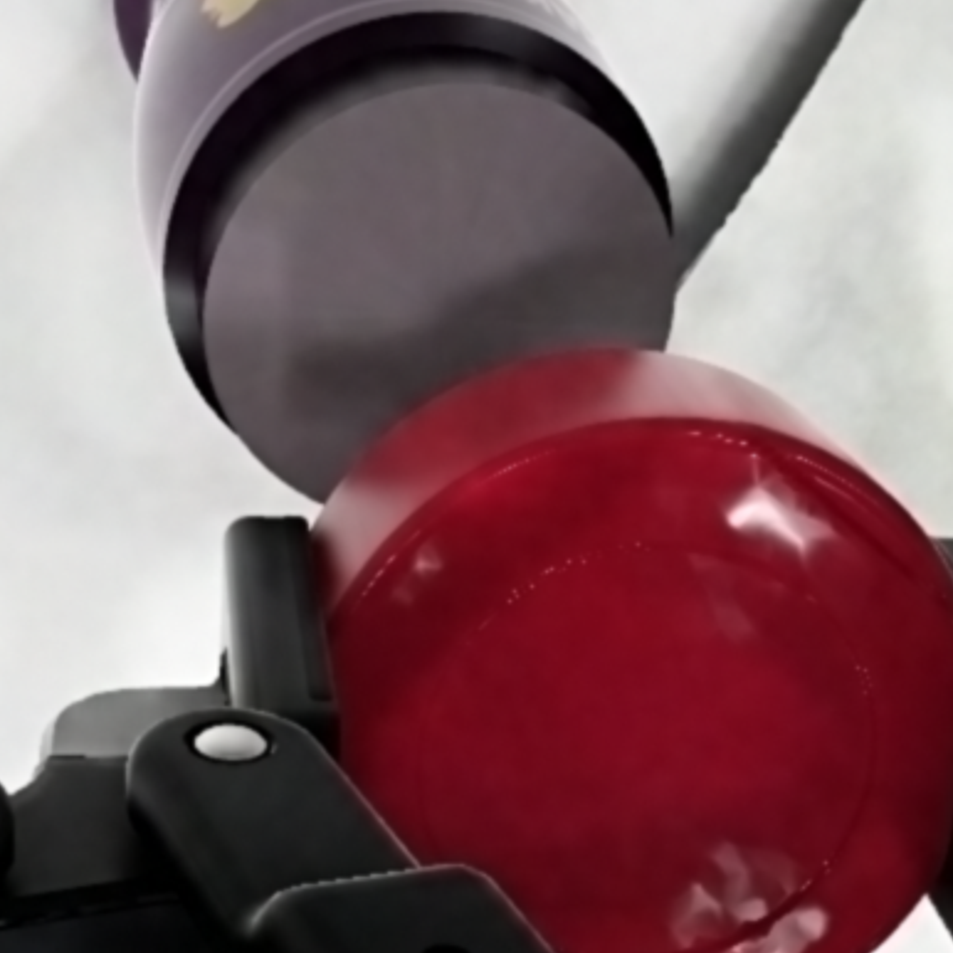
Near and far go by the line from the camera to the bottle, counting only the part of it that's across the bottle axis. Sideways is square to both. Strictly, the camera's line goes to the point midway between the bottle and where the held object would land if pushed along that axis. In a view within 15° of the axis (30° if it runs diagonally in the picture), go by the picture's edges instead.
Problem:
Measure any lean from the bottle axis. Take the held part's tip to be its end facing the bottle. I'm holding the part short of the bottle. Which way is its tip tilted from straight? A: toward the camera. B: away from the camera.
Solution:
B

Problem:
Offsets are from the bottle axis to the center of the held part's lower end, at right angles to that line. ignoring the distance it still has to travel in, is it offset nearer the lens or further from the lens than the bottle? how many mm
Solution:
further from the lens, 17.3 mm

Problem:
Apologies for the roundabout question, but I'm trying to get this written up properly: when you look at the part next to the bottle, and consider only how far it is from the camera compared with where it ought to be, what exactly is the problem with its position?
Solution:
It's too far from the camera
